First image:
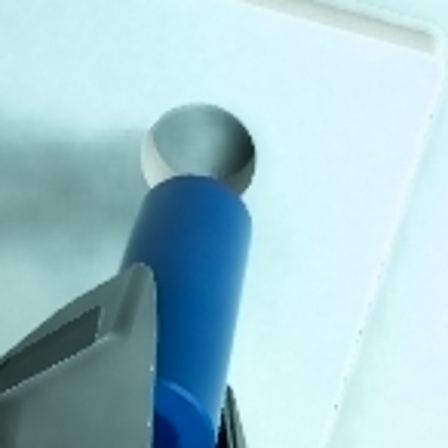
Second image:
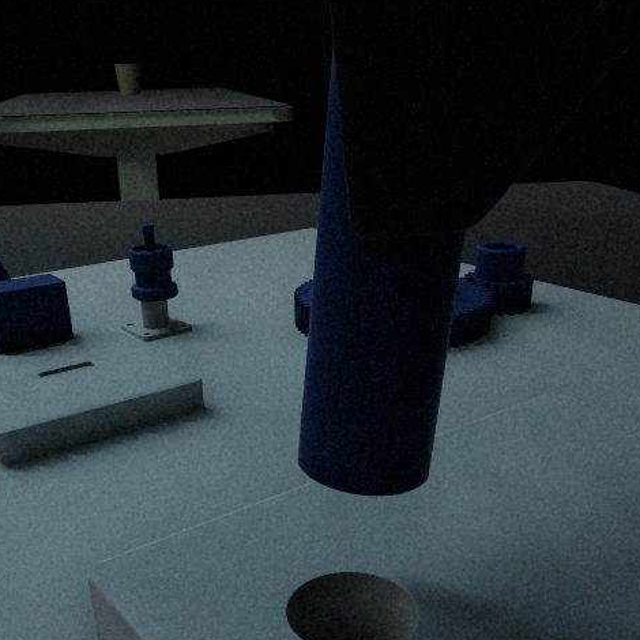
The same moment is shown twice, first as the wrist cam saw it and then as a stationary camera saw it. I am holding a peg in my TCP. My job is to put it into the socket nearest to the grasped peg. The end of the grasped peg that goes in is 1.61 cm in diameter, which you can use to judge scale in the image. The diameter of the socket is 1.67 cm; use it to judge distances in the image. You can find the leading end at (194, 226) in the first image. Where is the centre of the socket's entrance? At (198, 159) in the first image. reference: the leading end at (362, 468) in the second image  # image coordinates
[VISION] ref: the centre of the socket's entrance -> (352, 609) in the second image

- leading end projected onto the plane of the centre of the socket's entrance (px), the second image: (360, 594)
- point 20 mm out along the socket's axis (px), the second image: (353, 473)
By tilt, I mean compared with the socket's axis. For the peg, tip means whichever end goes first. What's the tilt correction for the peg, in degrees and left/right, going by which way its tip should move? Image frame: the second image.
5° right
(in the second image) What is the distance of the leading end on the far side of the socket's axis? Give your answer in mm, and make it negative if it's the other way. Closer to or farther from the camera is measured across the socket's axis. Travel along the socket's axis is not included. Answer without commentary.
3.3
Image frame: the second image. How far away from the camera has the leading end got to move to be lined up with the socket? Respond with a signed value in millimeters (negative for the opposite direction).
-3.3
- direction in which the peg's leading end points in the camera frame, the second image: [-0.08, 0.93, 0.36]
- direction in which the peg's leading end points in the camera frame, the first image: [0.11, -0.45, 0.89]
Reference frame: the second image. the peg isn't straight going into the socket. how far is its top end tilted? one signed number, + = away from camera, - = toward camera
+4°
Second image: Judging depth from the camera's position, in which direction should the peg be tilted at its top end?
Toward the camera's position
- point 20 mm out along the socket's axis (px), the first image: (186, 206)
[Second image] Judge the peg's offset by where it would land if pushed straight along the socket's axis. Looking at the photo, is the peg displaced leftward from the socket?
No
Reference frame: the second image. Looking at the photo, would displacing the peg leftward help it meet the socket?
Yes
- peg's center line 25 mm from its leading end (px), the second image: (386, 264)
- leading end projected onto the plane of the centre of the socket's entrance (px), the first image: (205, 180)
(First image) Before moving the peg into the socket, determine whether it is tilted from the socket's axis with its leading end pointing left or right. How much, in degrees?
0 deg
